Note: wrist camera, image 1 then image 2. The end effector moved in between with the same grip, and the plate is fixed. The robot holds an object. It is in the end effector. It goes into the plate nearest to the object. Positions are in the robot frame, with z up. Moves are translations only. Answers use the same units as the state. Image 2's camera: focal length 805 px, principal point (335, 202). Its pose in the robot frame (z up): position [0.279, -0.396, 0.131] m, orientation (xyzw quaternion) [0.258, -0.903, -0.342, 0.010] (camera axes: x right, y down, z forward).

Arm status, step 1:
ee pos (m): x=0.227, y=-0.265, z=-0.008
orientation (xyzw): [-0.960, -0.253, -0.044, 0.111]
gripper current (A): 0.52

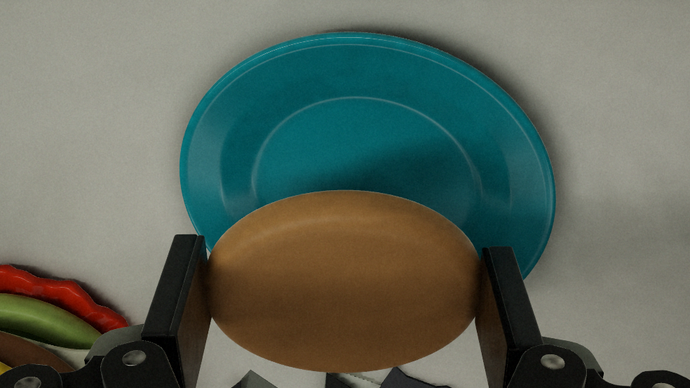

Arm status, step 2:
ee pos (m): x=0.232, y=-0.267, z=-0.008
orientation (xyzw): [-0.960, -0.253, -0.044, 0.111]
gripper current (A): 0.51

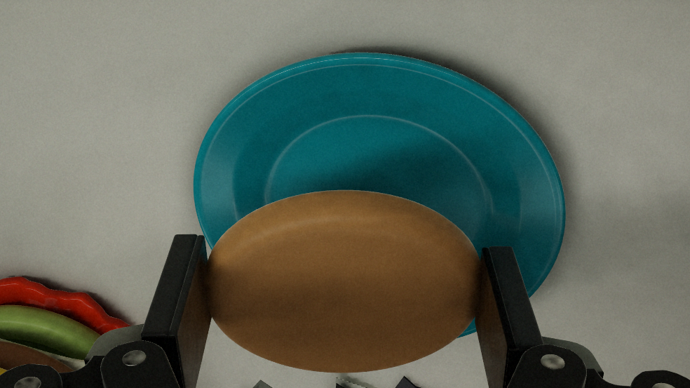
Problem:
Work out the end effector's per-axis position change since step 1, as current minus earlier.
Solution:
x=0.005, y=-0.002, z=0.000
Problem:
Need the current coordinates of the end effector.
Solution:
x=0.232, y=-0.267, z=-0.008
